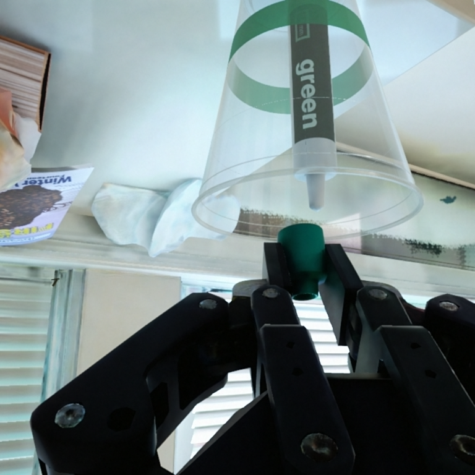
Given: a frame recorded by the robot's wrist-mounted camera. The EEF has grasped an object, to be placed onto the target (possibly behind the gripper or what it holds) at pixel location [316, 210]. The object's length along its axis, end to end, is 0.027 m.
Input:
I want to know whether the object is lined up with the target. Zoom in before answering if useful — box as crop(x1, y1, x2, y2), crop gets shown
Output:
crop(240, 190, 380, 330)
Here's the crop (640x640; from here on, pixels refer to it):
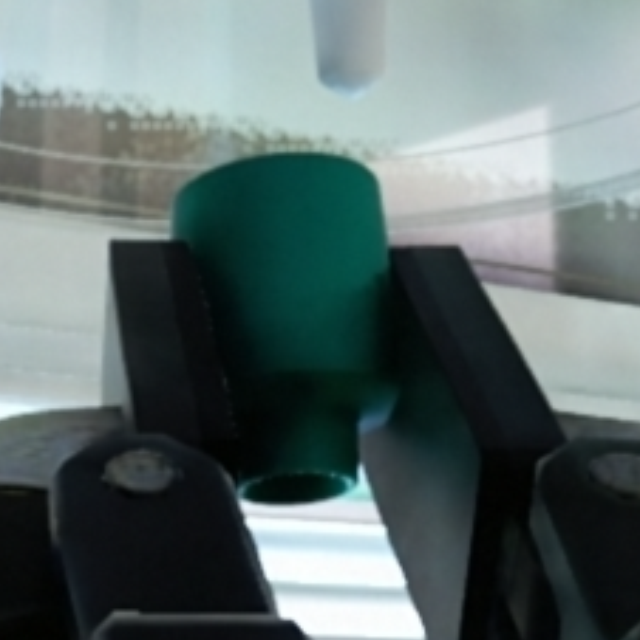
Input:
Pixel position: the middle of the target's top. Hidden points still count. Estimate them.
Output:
(352, 94)
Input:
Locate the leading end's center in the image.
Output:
(273, 192)
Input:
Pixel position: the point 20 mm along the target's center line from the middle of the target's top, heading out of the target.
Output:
(362, 318)
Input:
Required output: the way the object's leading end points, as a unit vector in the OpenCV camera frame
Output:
[0.00, -0.90, 0.44]
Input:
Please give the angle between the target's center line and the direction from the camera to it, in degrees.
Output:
72
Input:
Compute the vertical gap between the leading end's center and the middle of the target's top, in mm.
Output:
8
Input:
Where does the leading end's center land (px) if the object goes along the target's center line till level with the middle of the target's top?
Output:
(270, 102)
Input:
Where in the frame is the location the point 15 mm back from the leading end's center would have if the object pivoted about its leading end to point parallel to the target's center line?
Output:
(279, 361)
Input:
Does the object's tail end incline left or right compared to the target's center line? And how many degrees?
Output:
2 degrees right
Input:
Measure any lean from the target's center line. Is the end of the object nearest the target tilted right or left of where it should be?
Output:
left
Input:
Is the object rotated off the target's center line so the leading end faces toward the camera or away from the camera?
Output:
Away
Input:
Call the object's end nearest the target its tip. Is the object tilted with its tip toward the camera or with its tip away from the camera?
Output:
It's tilted 12° with its tip away from the camera.
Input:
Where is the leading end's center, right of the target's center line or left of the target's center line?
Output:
Left
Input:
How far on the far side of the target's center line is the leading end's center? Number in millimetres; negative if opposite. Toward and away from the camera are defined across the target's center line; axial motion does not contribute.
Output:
+1
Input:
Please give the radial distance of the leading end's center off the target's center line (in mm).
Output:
7
